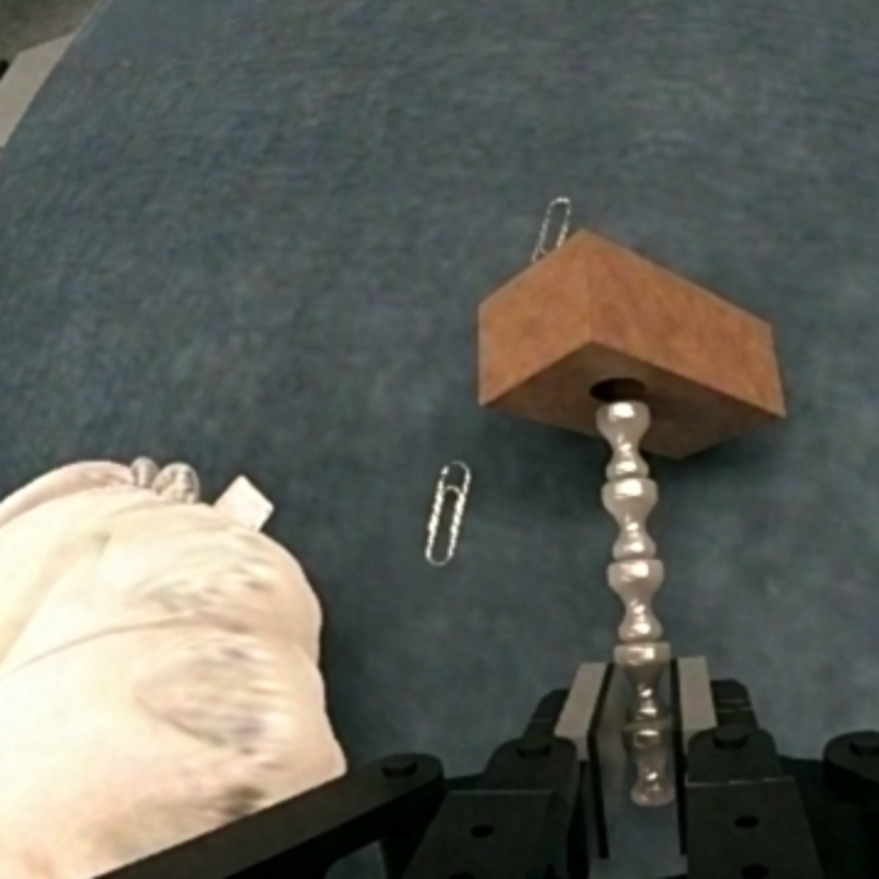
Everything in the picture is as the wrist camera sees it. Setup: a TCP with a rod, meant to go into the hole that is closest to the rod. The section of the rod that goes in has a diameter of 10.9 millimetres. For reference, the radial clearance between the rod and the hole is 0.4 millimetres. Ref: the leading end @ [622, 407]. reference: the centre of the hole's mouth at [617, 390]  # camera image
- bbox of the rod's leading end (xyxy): [595, 399, 648, 416]
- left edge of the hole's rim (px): [588, 392]
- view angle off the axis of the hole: 65 deg
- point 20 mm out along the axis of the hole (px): [625, 483]
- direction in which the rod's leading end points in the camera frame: [-0.08, -0.98, 0.18]
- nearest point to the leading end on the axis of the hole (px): [618, 400]
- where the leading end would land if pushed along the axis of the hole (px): [621, 397]
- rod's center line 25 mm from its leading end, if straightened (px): [632, 524]
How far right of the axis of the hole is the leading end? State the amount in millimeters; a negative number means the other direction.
+1
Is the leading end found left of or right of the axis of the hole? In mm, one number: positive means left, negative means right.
-1
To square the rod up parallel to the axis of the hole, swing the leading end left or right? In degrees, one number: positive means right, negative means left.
0
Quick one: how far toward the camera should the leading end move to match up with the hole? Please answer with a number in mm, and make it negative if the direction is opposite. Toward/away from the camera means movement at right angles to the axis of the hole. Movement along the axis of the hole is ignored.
+4
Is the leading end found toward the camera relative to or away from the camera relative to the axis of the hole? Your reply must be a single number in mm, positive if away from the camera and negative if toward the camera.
+4
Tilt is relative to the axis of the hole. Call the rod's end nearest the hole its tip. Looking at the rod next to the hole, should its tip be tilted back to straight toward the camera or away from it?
Its tip should be tilted back away from the camera.
